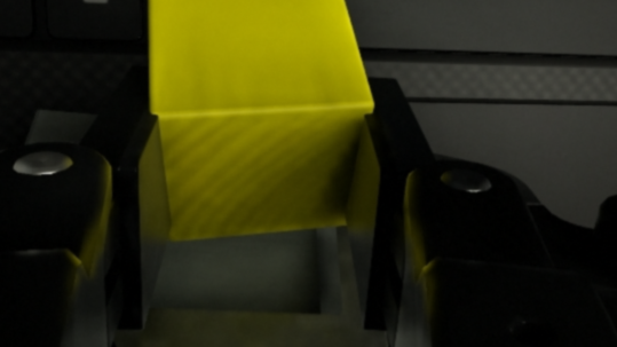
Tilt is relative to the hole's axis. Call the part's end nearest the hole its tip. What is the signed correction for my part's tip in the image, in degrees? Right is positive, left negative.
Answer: -4°
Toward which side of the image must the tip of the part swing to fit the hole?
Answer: Left
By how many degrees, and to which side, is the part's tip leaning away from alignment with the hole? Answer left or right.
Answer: 4 degrees, right
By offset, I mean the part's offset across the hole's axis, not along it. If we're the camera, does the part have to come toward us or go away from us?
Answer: toward us
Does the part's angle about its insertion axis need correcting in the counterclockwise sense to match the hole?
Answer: No.
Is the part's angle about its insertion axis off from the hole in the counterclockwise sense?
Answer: Yes.
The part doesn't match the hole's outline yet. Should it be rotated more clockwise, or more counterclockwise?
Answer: It should be rotated more clockwise.
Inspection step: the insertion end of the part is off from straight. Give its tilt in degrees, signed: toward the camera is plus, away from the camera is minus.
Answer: -5°
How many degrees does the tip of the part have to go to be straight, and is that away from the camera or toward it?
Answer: 5°, toward the camera
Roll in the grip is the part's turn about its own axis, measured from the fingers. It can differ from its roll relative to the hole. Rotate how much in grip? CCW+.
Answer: -8°
